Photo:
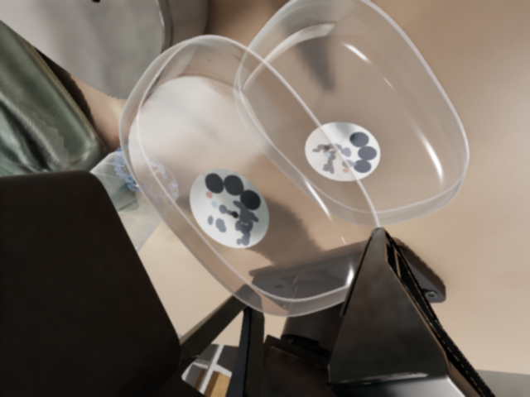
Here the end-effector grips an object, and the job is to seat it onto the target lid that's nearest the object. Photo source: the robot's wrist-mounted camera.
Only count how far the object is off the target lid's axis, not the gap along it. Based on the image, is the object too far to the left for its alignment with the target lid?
Yes
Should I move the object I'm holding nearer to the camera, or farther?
I should move it nearer.
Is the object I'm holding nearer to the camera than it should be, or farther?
It's farther than it should be.
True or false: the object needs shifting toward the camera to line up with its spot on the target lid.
True
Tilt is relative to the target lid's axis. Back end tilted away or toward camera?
toward
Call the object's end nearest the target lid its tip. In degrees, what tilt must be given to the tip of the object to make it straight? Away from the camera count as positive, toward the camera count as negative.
-20.1°
